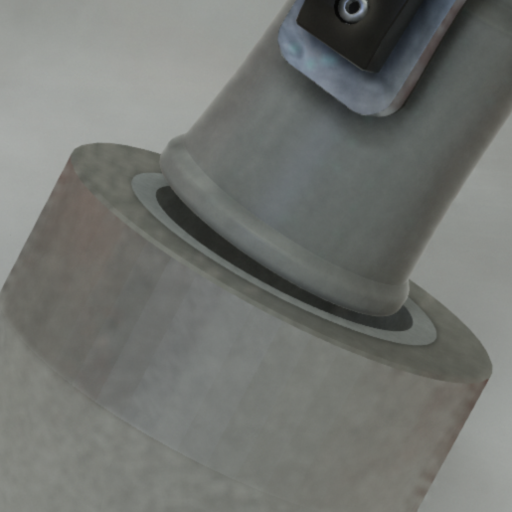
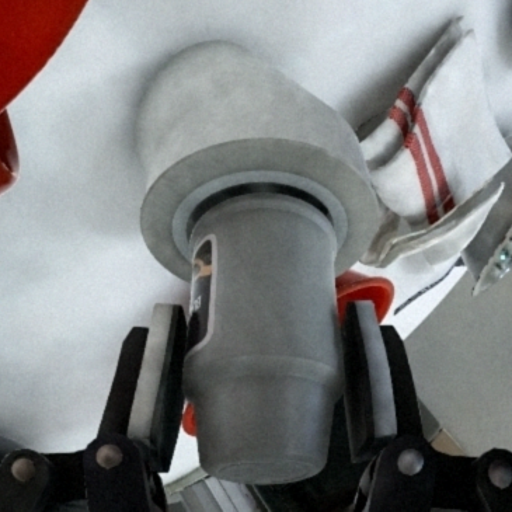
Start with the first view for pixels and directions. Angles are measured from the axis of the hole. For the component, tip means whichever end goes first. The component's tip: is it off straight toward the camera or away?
Away, by 2°.

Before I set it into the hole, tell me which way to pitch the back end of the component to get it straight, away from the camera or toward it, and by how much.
Away from the camera by 2°

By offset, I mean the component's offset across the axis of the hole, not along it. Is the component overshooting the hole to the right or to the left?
left

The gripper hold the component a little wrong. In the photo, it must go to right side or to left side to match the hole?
Right side

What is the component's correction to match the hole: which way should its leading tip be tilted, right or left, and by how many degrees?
Right, 6 degrees

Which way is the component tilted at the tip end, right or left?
Left

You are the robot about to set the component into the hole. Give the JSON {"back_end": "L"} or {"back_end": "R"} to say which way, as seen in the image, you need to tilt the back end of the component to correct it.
{"back_end": "L"}
